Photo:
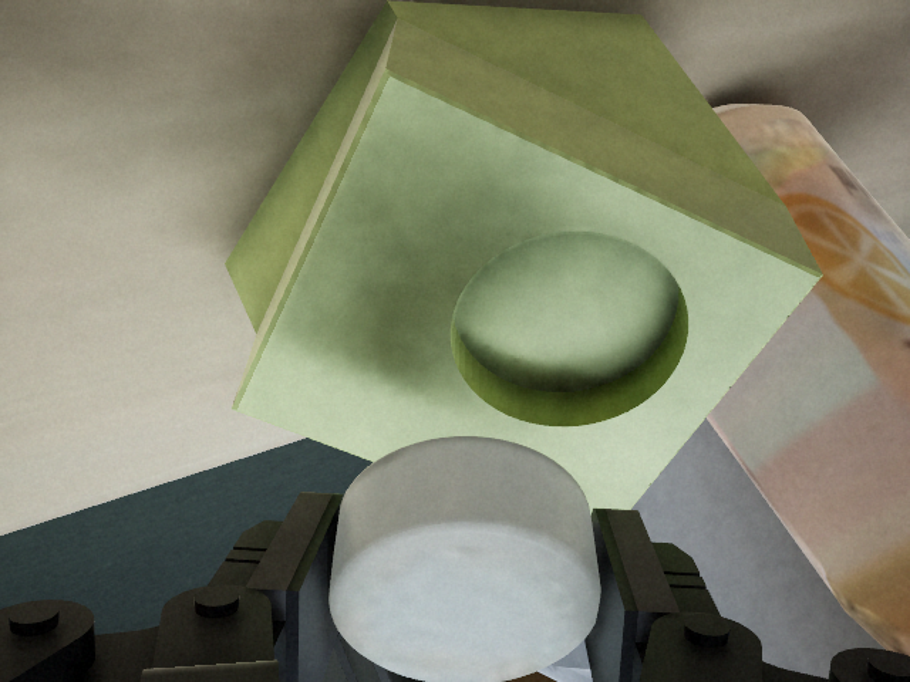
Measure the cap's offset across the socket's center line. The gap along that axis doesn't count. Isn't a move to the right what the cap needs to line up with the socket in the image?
Yes
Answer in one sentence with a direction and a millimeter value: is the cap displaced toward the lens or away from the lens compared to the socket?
It is displaced 14 mm away from the lens.
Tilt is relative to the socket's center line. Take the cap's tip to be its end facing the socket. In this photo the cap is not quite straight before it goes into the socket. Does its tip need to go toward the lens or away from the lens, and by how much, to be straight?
Away from the lens, 5°
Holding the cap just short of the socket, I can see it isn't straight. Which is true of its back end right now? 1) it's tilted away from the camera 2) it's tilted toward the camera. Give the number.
1
